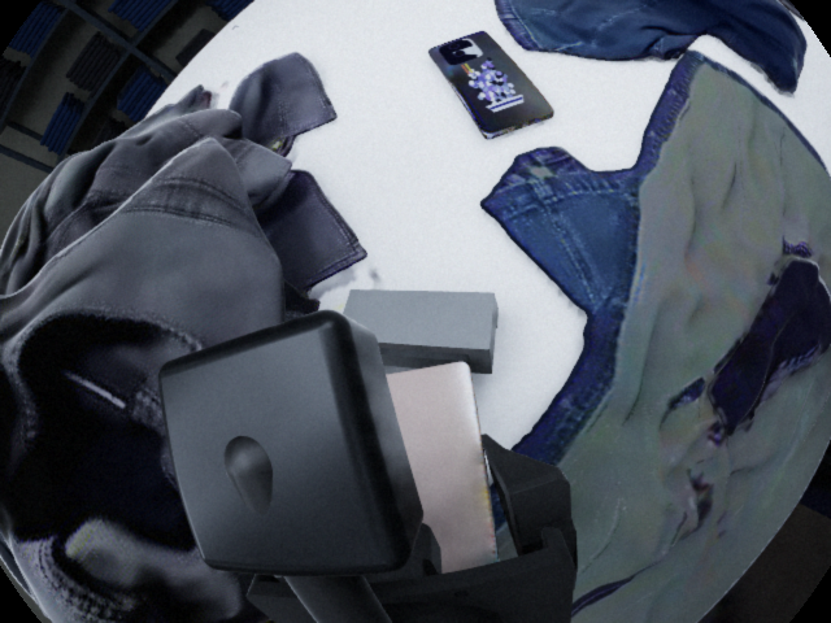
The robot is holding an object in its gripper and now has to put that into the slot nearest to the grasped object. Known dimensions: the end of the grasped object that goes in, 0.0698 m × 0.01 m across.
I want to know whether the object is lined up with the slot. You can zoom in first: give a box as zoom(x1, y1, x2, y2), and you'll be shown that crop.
zoom(270, 340, 540, 610)
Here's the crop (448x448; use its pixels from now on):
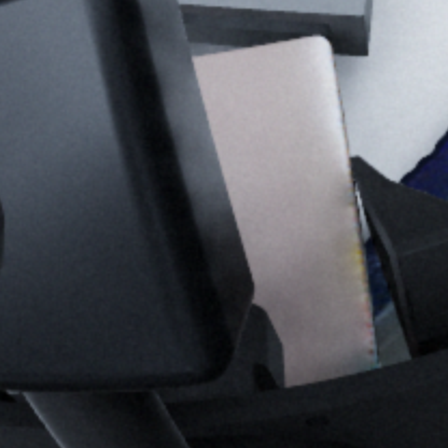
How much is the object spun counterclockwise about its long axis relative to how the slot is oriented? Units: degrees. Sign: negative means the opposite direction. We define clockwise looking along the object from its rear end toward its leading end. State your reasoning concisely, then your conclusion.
Across its leading end, its midline runs from [155, 66] to [324, 37]
Matched to the slot, that would run from [155, 66] to [324, 37]
So it's rolled about 0°
Answer: 0
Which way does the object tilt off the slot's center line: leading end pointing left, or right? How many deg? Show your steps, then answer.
Leading end at [237, 53]
50 mm back along its center line: [250, 186]
If it were straight, that would be at [211, 185]
The difference has a component of 37.5 px right
At about 2.93 px/mm, that's 37.5 / 2.93 = 12.8 mm
Its rear end leans asin(12.8 / 50) = 15° that way, so its leading end points left
Answer: left, 15°
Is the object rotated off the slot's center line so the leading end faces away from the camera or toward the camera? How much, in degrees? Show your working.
If it were straight, the object would be seen about 72° from end-on
It's seen about 67° from end-on
Its rear end leans 72 - 67 = 5° toward the camera, so its leading end points away from the camera
Answer: away, 5°
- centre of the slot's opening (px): [238, 22]
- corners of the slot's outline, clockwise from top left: [148, 9], [329, 23], [332, 35], [158, 21]
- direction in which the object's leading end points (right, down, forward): [-0.09, -0.83, 0.55]
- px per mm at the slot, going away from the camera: 0.9
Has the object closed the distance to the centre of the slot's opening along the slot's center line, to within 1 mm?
no
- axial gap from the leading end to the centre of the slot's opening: 12.5 mm
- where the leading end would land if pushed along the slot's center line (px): [243, 22]
